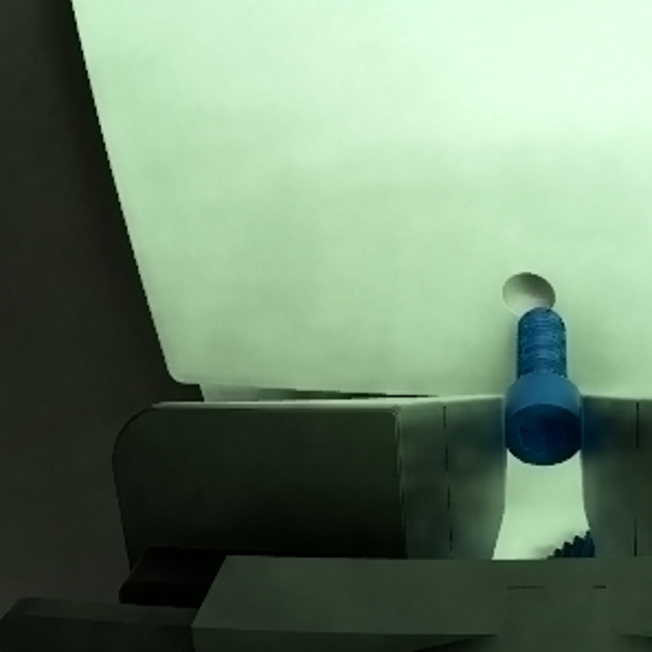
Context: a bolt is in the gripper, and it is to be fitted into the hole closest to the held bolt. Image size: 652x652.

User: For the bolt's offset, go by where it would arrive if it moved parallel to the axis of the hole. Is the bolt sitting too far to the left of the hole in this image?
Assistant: No
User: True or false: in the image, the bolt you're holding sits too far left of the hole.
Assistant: False
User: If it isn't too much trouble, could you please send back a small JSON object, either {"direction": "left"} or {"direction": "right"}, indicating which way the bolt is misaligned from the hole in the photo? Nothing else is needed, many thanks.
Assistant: {"direction": "right"}
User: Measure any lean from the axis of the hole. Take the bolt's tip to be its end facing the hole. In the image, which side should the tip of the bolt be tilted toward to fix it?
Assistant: Right
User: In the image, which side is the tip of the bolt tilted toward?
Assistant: Left
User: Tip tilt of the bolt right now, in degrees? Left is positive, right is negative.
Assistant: +9.7°
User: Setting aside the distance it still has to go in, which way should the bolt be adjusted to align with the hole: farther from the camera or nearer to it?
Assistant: Nearer
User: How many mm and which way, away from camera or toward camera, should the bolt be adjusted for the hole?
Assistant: 3.7 mm toward the camera.
